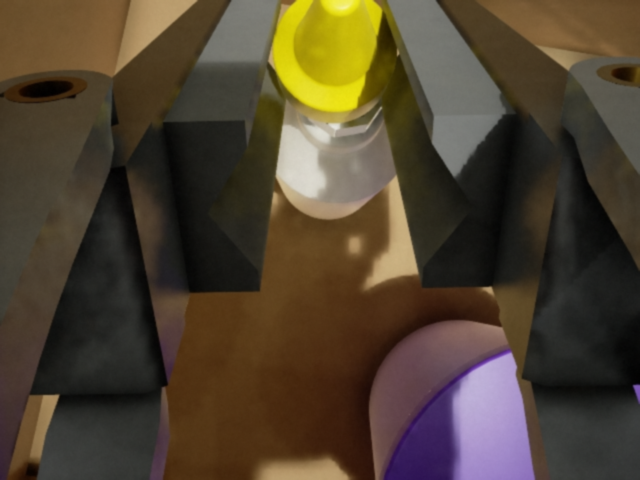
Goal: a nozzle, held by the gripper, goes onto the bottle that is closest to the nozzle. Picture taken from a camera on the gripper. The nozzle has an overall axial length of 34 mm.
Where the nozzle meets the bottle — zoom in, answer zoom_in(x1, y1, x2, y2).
zoom_in(160, 0, 390, 230)
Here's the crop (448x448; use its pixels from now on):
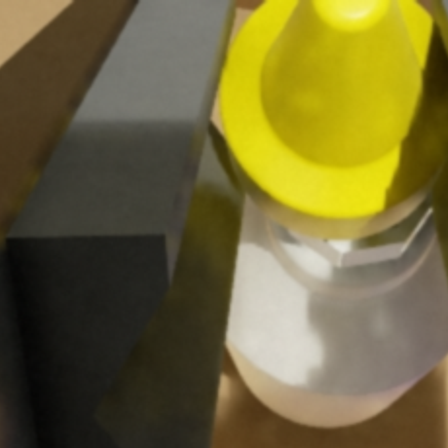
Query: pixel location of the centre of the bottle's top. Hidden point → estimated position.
(360, 169)
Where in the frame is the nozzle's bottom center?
(337, 131)
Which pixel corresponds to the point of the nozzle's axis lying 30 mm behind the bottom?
(349, 10)
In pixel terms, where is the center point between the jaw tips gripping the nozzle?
(335, 93)
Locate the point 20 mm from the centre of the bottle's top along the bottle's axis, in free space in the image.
(372, 103)
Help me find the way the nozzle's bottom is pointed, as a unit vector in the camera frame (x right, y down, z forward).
[-0.01, 0.01, 1.00]
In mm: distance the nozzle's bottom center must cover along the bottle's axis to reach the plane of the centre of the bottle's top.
Unclear when looking along the axis: probably 0 to 8 mm. A side view would help.
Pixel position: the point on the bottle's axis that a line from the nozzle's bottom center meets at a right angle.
(360, 168)
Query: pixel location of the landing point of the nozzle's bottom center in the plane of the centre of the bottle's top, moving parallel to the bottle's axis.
(337, 133)
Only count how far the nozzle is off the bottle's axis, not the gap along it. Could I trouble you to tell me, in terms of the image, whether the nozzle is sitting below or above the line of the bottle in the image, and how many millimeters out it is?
Above, 3.3 mm
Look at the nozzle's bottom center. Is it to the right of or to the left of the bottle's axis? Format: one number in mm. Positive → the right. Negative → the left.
-2.1
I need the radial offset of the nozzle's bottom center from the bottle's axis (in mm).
3.9 mm
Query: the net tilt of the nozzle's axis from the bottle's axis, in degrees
0 degrees
